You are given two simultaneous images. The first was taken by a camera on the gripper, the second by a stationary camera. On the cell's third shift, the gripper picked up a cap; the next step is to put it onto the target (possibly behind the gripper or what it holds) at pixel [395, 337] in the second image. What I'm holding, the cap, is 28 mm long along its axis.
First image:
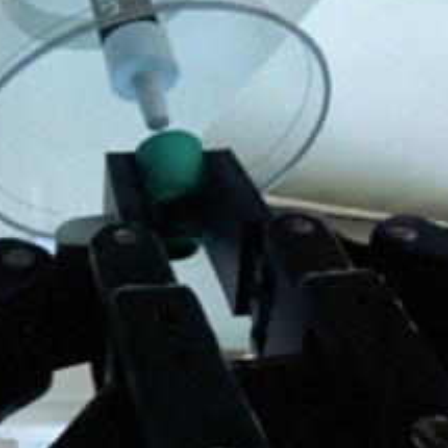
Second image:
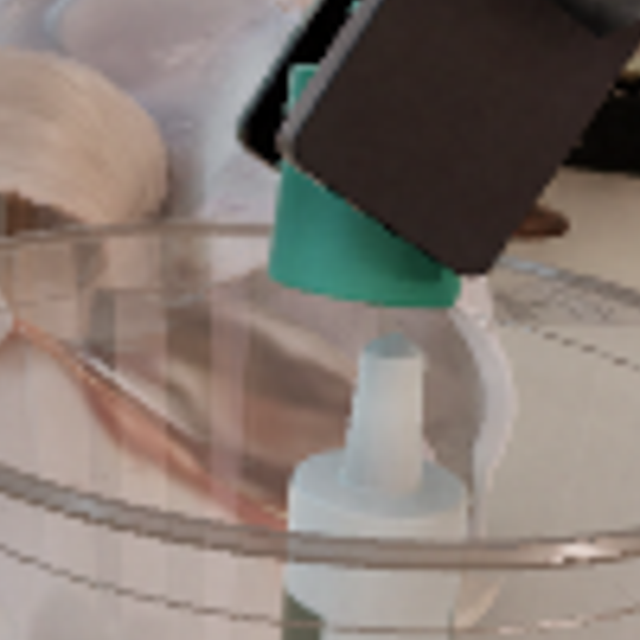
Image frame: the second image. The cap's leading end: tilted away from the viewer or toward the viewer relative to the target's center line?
toward
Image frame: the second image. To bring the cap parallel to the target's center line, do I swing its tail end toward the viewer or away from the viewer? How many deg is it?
toward, 10°
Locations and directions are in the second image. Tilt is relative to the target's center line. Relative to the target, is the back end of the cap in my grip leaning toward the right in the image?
Yes
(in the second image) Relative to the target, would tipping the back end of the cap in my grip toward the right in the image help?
No
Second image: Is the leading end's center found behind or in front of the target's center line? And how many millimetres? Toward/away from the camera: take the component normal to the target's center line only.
in front, 2.3 mm
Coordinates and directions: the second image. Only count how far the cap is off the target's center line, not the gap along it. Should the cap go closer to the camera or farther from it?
Farther
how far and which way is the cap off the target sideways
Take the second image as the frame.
3.8 mm left
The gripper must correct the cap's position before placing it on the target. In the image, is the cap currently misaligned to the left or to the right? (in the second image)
To the left
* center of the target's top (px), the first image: (160, 128)
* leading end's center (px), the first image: (166, 154)
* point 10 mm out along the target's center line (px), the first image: (170, 162)
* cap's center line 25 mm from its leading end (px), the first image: (177, 239)
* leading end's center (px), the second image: (360, 295)
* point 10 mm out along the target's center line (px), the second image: (406, 239)
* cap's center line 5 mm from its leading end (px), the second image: (368, 244)
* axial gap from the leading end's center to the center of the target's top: 4.6 mm
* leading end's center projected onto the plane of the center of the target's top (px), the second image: (355, 339)
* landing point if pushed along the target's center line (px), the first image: (162, 139)
